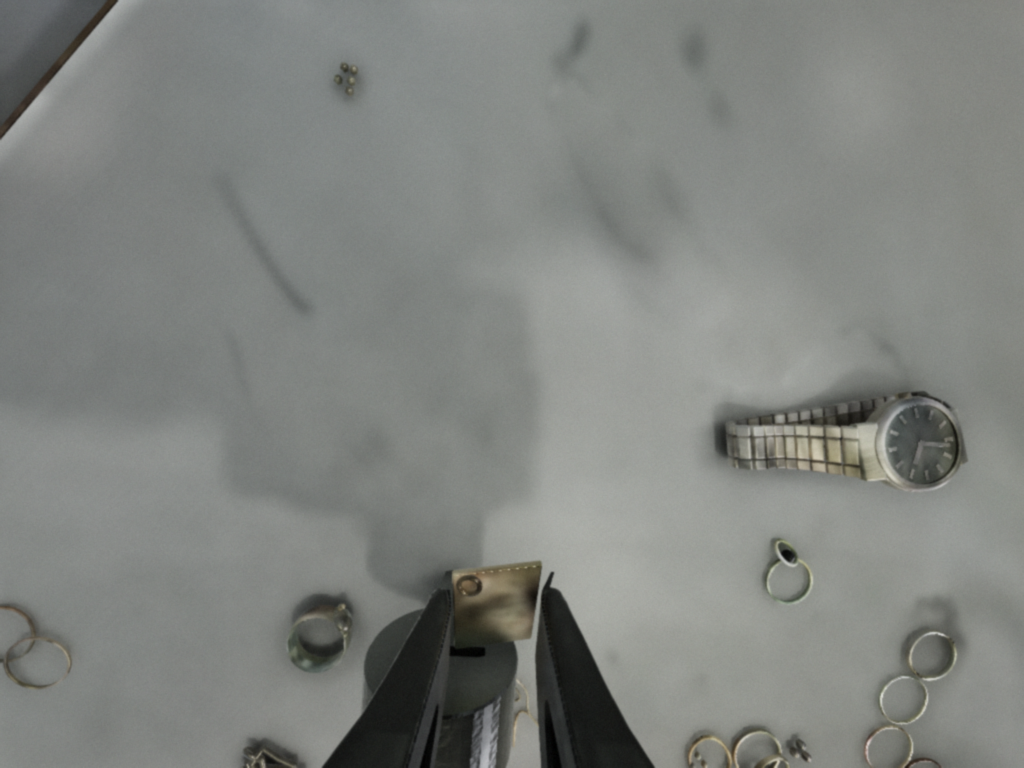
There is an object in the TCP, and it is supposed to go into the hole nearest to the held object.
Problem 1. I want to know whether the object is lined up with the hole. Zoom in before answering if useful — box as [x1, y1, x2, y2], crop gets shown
[330, 370, 690, 730]
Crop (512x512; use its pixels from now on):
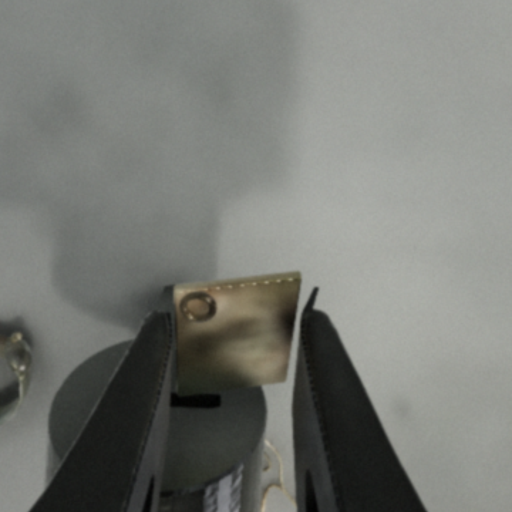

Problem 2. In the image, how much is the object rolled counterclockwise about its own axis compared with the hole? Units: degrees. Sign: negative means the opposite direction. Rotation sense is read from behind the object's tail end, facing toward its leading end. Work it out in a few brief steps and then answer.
Across its leading end, its midline runs from [178, 395] to [285, 378]
Matched to the hole, that would run from [178, 388] to [286, 385]
So it's rolled about 7° counterclockwise
Answer: 7

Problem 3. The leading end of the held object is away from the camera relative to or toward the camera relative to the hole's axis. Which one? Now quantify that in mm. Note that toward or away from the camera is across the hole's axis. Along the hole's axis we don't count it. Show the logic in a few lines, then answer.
Leading end at [232, 387], hole at [161, 399]
Gap along the axis ≈ 7.3 mm
Pushed straight in, it lands at [229, 427]
Its miss has a component of 26.1 px toward the camera
Scale that way ≈ 4.21 px/mm
Offset = 26.1 / 4.21 = 6.2 mm
Answer: Toward, 6.2 mm

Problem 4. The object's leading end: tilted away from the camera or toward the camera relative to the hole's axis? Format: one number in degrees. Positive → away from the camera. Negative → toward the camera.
28

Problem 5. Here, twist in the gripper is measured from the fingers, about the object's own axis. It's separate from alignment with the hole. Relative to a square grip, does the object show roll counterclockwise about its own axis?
Yes

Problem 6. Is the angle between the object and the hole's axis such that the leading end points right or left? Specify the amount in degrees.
Right, 5 degrees

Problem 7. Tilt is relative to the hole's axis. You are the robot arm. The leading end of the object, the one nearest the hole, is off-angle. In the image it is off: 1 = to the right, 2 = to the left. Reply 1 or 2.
1
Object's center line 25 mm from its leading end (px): [230, 300]
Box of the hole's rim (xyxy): [99, 390, 221, 408]
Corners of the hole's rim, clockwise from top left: [103, 390], [221, 394], [220, 408], [99, 404]
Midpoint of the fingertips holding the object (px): [235, 336]
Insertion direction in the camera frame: [-0.08, 1.00, 0.05]
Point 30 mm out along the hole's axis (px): [173, 239]
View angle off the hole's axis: 53 degrees
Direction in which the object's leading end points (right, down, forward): [-0.01, 0.86, 0.52]
